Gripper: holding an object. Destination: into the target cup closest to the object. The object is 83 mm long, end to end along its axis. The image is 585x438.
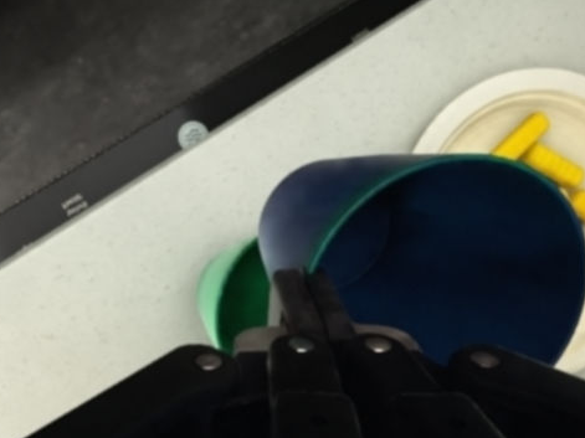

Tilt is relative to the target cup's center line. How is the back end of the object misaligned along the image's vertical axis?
Tilted down
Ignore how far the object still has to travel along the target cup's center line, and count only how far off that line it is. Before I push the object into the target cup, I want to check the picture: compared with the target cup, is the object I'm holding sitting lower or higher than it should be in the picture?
higher
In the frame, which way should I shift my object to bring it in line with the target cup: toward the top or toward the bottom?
bottom
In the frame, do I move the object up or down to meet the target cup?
down
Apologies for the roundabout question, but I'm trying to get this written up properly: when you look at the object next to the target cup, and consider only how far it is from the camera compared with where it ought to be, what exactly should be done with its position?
Move it farther from the camera
